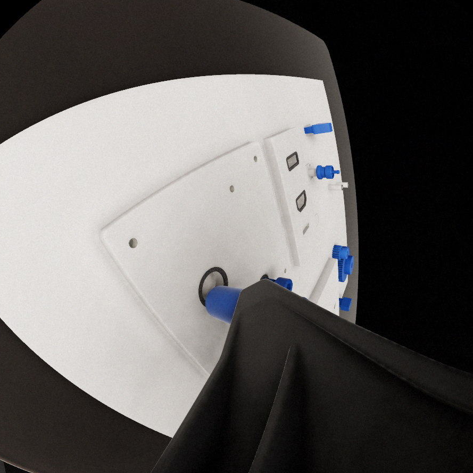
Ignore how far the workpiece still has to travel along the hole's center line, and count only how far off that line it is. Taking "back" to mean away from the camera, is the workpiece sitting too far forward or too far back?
too far forward
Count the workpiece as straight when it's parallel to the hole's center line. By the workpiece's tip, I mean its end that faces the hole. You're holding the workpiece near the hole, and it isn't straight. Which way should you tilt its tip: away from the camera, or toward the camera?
toward
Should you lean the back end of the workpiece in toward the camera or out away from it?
away
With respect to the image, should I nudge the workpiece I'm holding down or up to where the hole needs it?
up
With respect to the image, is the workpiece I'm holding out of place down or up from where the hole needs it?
down
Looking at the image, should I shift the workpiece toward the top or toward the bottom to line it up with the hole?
Shift it toward the top of the image.
